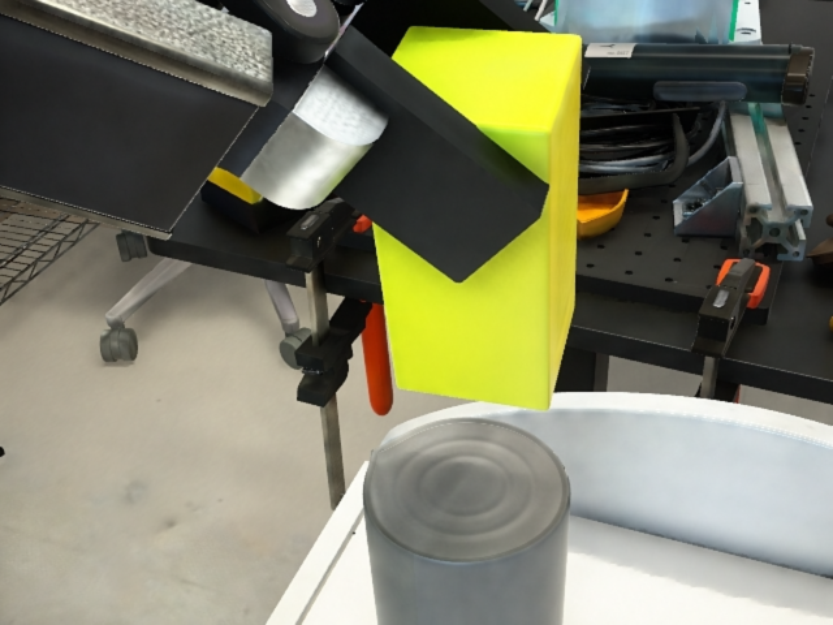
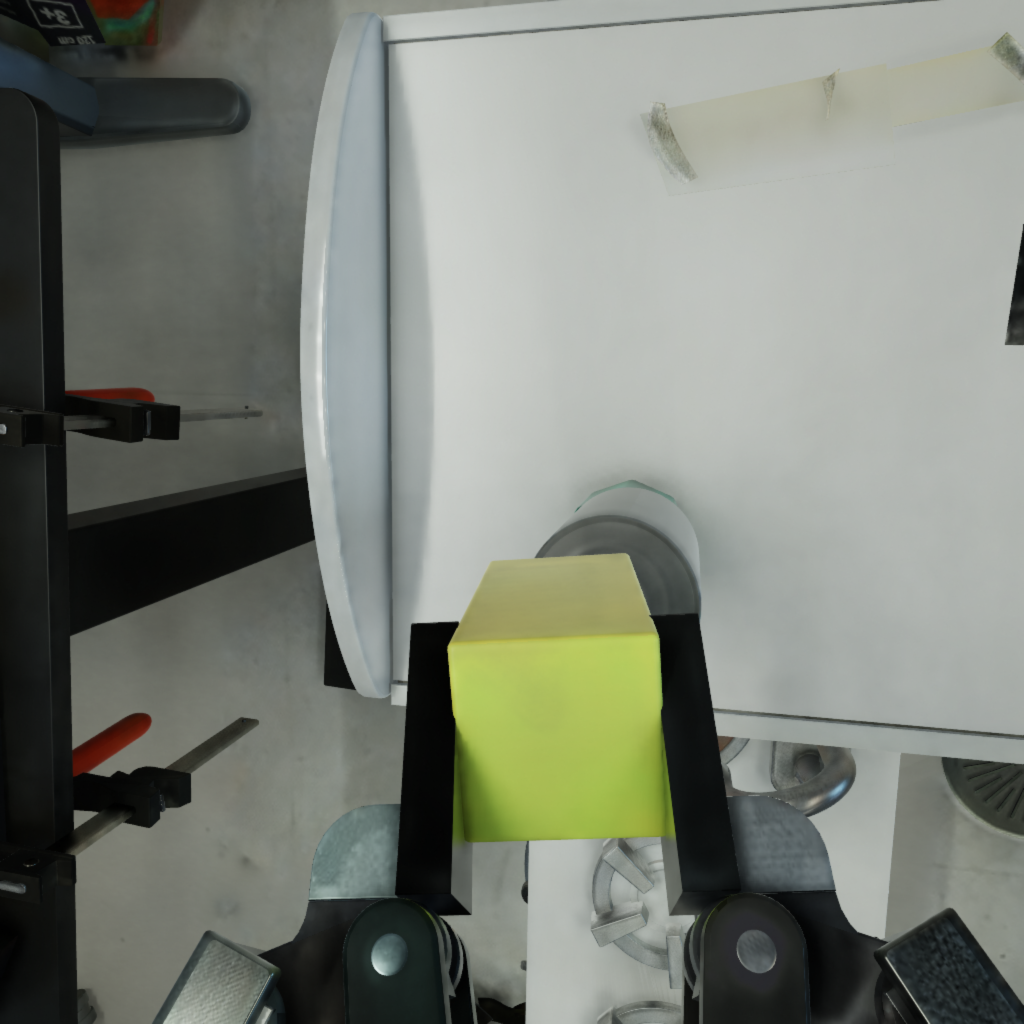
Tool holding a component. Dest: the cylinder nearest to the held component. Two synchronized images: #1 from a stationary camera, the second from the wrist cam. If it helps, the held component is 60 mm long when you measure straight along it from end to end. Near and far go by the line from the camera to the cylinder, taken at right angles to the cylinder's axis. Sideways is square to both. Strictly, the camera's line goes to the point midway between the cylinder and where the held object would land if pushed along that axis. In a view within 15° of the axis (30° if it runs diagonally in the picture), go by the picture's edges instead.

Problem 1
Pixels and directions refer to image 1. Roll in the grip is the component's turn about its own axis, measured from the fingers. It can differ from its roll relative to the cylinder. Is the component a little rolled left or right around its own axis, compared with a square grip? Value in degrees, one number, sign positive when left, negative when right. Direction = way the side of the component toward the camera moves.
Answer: 0
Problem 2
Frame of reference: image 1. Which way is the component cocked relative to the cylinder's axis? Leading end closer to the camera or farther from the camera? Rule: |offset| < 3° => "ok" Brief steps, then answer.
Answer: Leading end at x=488, y=347
50 mm back along its center line: x=476, y=129
If it were straight, that would be at x=485, y=108
The difference has a component of 17.6 px closer to the camera
At about 2.52 px/mm, that's 17.6 / 2.52 = 7.0 mm
Its back end leans asin(7.0 / 50) = 8° that way, so its leading end points farther from the camera
=> Farther
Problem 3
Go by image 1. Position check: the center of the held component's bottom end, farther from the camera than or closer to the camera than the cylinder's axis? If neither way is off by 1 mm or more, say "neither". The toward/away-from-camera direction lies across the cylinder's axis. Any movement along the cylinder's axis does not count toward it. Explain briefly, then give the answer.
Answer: Image 1: leading end at x=488, y=347, cylinder at x=463, y=482
Image 2: leading end at x=563, y=624, cylinder at x=609, y=605
Let g be the gap along the axis, d the offset away from image 1's camera, and s the offset to the right in image 1
s ≈ 5.7 mm
In image 1 it looks 26.0 mm out along the axis: 0.71 g + 0.7 d - 0.01 s = 26.0
In image 2 it looks -7.4 mm across the axis (right is positive): -0.78 d - 0.62 s = -7.4
Solving: g = 31.8 mm, d = 5.0 mm
=> Farther
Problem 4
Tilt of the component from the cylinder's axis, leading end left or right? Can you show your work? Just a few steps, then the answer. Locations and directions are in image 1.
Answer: Leading end at x=488, y=347
50 mm back along its center line: x=476, y=129
If it were straight, that would be at x=485, y=108
The difference has a component of 10.3 px left
At about 6.09 px/mm, that's 10.3 / 6.09 = 1.7 mm
Its back end leans asin(1.7 / 50) = 2° that way, so its leading end points right
=> Right
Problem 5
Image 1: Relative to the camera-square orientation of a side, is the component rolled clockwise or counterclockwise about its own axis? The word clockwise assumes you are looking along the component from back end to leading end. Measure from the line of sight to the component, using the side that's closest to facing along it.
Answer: Clockwise
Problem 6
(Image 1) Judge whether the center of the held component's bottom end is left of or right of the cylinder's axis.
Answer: Right
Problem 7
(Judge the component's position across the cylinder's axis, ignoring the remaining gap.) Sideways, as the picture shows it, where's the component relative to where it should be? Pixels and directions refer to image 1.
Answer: Too far right
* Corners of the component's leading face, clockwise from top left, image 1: x=435, y=290, x=575, y=307, x=548, y=414, x=395, y=390
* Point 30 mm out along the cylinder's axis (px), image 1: x=459, y=371
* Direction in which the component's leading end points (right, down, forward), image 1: [0.09, 0.73, 0.68]
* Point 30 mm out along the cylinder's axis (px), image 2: x=594, y=641
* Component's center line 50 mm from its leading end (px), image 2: x=559, y=714
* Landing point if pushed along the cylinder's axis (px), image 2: x=582, y=589
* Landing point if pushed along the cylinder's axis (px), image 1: x=489, y=466
